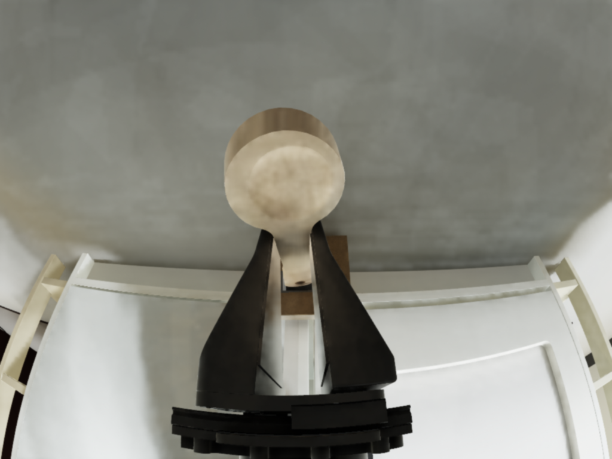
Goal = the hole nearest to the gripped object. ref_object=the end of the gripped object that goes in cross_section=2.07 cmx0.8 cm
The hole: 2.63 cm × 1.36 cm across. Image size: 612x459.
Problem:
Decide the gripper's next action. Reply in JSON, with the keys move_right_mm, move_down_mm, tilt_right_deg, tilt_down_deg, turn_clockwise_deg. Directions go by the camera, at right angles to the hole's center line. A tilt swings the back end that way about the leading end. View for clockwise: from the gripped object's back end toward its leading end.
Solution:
{"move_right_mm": 0.6, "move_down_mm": -0.8, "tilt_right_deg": 1, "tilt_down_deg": 0, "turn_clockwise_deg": 8}

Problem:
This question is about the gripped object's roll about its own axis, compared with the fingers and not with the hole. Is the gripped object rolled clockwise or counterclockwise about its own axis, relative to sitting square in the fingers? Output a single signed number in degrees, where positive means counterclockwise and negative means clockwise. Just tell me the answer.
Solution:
7
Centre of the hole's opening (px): [300, 281]
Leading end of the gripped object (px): [299, 280]
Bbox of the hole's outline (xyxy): [282, 271, 319, 290]
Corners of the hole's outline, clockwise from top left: [282, 272], [318, 271], [319, 289], [282, 290]
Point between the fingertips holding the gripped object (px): [293, 210]

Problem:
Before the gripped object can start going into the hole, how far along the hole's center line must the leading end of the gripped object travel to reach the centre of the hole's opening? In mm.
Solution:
Hard to tell when looking along the axis: about 0 to 22 mm. A look from the side would help.
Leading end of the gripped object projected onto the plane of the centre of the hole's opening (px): [300, 282]
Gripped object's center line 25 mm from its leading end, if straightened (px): [298, 271]
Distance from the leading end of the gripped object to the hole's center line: 1.0 mm
